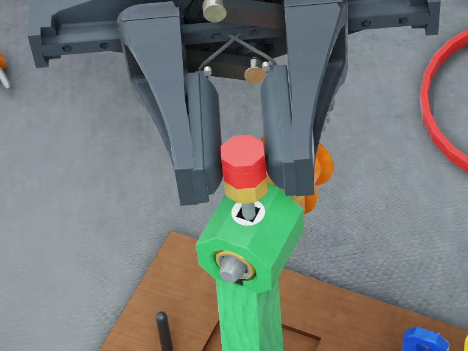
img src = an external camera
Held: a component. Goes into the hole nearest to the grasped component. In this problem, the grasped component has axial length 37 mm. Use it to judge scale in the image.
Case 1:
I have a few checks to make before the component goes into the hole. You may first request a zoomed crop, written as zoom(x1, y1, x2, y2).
zoom(210, 150, 310, 250)
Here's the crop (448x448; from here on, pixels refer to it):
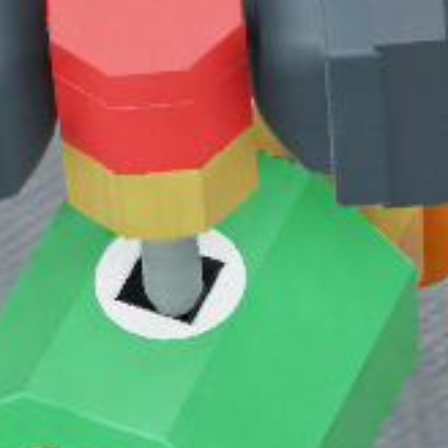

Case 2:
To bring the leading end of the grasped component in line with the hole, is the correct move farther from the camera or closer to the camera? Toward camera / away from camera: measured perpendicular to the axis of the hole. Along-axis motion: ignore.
Farther

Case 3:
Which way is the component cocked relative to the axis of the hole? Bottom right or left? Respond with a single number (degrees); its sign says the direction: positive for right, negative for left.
1

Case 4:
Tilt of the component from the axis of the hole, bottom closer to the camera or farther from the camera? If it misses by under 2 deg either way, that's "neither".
Closer

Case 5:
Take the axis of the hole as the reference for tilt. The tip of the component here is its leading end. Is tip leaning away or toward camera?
toward
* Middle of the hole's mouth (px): (169, 279)
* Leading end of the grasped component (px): (175, 302)
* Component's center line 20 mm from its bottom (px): (159, 143)
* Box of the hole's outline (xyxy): [118, 239, 220, 319]
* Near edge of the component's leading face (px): (177, 322)
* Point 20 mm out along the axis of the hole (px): (157, 135)
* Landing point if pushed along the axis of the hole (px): (175, 306)
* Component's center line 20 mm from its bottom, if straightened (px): (162, 158)
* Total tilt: 5 deg
